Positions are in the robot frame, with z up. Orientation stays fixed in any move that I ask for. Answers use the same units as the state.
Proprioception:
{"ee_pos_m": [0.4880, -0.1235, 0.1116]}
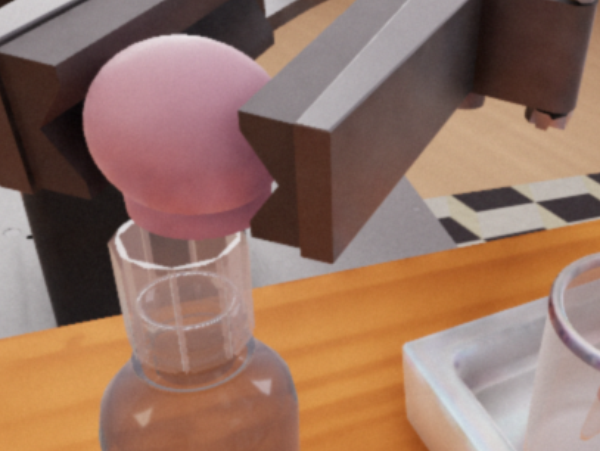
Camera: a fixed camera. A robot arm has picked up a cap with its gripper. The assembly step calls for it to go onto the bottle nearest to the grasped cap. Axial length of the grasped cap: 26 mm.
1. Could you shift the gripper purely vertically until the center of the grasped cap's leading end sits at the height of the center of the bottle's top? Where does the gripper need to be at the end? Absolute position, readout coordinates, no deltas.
[0.4880, -0.1235, 0.1054]
